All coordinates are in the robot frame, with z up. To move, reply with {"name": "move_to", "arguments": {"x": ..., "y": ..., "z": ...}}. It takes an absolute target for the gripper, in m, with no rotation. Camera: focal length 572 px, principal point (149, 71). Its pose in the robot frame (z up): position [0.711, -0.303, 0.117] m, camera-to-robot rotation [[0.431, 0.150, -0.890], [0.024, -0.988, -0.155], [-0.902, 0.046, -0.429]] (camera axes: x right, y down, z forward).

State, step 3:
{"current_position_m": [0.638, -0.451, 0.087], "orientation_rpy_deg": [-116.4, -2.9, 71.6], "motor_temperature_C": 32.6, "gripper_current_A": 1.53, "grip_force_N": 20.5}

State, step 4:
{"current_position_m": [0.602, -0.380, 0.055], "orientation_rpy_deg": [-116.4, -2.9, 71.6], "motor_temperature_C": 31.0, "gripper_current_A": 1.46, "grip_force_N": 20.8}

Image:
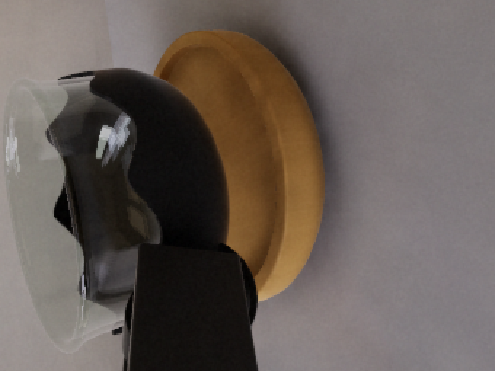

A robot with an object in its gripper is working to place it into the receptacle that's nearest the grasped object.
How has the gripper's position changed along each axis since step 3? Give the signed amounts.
[-0.036, 0.071, -0.032]
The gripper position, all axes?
[0.602, -0.380, 0.055]
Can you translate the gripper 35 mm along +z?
{"name": "move_to", "arguments": {"x": 0.602, "y": -0.380, "z": 0.090}}
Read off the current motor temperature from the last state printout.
31.0 C
